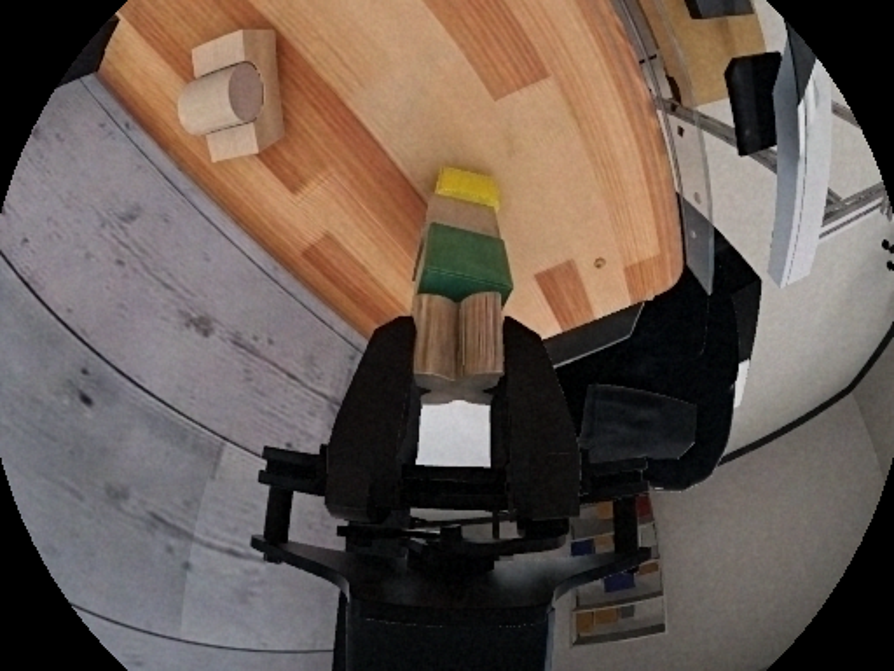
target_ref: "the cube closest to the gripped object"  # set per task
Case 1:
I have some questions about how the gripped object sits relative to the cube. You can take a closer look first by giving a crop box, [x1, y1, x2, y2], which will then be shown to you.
[330, 160, 580, 410]
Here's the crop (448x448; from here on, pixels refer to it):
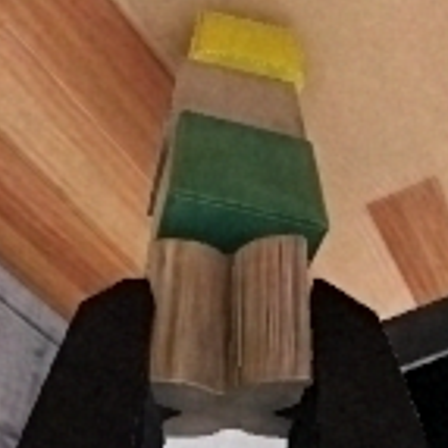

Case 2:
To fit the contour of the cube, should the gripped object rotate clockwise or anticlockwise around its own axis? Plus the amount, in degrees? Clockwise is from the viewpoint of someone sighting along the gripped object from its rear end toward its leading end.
21° clockwise

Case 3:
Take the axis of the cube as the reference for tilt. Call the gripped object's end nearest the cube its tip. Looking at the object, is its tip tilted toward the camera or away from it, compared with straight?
toward

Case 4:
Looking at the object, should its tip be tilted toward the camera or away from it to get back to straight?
away

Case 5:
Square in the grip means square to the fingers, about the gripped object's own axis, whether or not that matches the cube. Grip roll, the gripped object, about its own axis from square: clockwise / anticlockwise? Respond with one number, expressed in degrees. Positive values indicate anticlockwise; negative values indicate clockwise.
7

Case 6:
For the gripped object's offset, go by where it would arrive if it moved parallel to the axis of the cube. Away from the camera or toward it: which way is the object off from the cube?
toward

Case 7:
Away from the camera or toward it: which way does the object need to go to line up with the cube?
away

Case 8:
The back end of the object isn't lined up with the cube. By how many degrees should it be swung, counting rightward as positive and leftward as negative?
+2°

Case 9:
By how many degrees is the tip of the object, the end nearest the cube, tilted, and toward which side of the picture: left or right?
2° to the right

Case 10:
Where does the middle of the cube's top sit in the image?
[229, 268]

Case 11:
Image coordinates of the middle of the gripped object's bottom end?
[233, 279]

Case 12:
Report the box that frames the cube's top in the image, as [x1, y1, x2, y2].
[139, 189, 333, 331]

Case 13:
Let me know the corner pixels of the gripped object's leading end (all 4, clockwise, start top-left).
[147, 237], [306, 232], [304, 314], [175, 316]

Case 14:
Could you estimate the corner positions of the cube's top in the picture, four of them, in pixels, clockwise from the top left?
[168, 189], [333, 226], [278, 331], [139, 306]

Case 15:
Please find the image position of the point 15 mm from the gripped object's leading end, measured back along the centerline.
[230, 357]

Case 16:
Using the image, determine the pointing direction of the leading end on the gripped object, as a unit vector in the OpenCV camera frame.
[0.06, -0.85, 0.52]

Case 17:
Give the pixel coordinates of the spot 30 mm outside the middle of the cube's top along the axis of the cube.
[229, 411]

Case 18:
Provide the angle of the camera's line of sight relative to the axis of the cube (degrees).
44

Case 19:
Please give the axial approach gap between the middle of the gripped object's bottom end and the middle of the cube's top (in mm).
5.8

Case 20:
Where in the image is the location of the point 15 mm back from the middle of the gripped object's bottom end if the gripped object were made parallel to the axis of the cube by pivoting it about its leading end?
[233, 349]

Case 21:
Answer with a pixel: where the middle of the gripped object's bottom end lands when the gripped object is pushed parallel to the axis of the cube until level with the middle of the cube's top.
[233, 256]
